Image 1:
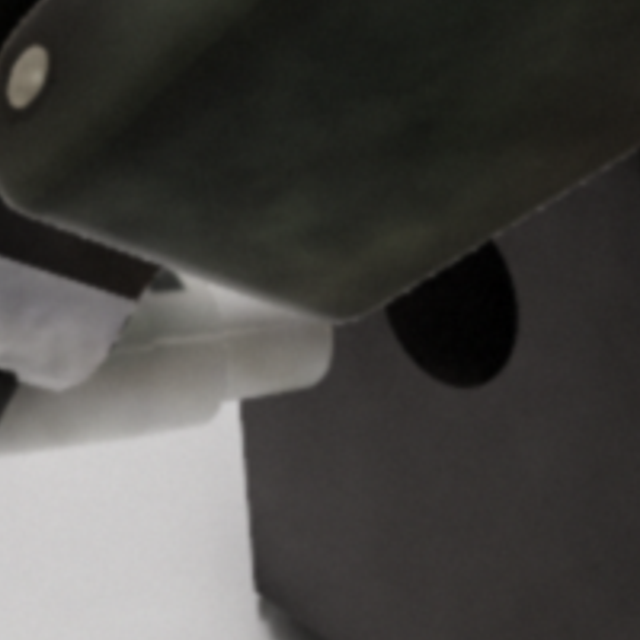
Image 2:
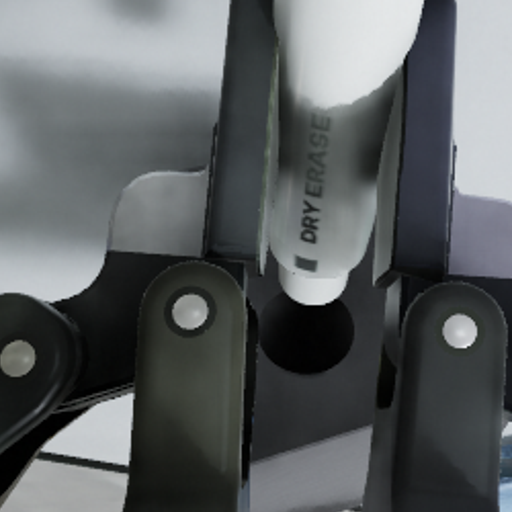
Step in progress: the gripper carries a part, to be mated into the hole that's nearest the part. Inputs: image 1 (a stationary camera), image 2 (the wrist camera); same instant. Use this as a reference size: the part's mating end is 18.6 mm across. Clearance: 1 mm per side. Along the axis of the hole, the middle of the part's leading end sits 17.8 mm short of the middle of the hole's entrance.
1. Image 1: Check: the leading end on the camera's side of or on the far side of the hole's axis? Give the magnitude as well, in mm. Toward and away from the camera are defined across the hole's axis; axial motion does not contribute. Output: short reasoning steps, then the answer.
Image 1: leading end at (298, 324), hole at (443, 294)
Image 2: leading end at (312, 277), hole at (305, 329)
Let g be the gap along the axis, d the offset away from image 1's camera, and s the offset downward in image 1
s ≈ 1.2 mm
In image 1 it looks 14.6 mm out along the axis: 0.76 g + 0.64 d = 14.6
In image 2 it looks 0.5 mm across the axis (right is positive): 0.81 d - 0.58 s = 0.5
Solving: g = 18.0 mm, d = 1.5 mm
Answer: far side, 1.5 mm
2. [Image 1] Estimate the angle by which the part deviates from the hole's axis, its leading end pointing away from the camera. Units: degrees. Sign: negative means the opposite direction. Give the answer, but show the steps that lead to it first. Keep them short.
Leading end at (298, 324)
10 mm back along its center line: (216, 334)
If it were straight, that would be at (217, 335)
The difference has a component of 0.6 px away from the camera
At about 4.93 px/mm, that's 0.6 / 4.93 = 0.1 mm
Its back end leans asin(0.1 / 10) = 1° that way, so its leading end points towards the camera
Answer: -1
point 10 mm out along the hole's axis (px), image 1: (366, 304)
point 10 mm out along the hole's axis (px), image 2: (307, 305)
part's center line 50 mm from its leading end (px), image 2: (335, 97)
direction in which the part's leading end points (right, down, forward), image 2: [-0.08, 0.59, 0.80]
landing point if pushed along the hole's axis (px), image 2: (308, 321)
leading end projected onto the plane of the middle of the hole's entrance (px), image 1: (436, 306)
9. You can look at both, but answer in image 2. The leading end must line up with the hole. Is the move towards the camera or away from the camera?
towards
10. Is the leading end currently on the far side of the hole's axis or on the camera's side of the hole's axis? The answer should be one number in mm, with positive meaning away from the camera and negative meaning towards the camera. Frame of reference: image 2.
+1.9
